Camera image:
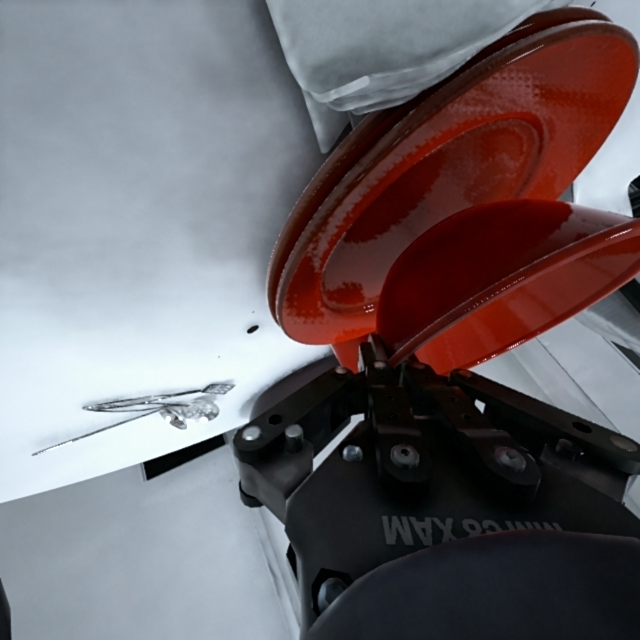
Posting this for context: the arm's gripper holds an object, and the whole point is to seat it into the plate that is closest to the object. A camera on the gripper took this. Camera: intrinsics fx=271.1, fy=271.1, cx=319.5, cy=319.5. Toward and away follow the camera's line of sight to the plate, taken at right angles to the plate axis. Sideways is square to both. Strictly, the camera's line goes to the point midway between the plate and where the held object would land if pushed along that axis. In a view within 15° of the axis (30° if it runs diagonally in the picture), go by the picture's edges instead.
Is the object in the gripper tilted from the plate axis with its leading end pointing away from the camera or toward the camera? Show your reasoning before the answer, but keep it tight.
If it were straight, the object would be seen about 73° from end-on
It's seen about 64° from end-on
Its back end leans 73 - 64 = 9° toward the camera, so its leading end points away from the camera
Answer: away
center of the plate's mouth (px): (433, 257)
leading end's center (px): (444, 262)
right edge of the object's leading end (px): (513, 213)
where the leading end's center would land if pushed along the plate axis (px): (432, 247)
